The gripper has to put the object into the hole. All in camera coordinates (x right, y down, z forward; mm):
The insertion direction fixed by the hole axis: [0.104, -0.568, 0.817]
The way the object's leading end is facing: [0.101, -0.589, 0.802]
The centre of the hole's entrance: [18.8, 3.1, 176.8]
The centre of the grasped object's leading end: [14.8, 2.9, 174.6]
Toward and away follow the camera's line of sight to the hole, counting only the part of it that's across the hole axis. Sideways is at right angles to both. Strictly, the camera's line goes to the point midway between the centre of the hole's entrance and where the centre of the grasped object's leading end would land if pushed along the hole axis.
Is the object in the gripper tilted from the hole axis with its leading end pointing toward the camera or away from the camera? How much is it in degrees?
Toward, 1°

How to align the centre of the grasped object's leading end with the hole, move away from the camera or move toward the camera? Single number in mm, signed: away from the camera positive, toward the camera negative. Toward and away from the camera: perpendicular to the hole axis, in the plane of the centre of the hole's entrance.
1.5

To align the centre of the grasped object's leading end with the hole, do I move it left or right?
Right
